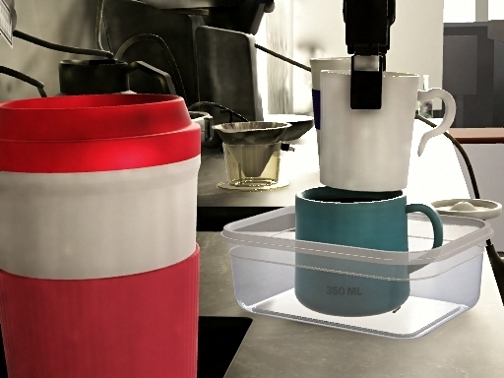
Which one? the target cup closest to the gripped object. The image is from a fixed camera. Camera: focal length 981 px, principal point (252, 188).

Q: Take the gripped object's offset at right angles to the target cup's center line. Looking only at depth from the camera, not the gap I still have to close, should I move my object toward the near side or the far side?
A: Toward the near side.

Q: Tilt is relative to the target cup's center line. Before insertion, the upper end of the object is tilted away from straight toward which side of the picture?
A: Right

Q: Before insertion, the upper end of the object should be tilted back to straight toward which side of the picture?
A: Left

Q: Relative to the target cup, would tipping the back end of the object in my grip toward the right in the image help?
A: No

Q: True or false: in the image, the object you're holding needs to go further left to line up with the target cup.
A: True

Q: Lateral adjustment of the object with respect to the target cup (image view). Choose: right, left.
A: Left

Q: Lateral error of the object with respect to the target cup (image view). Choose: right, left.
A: Right
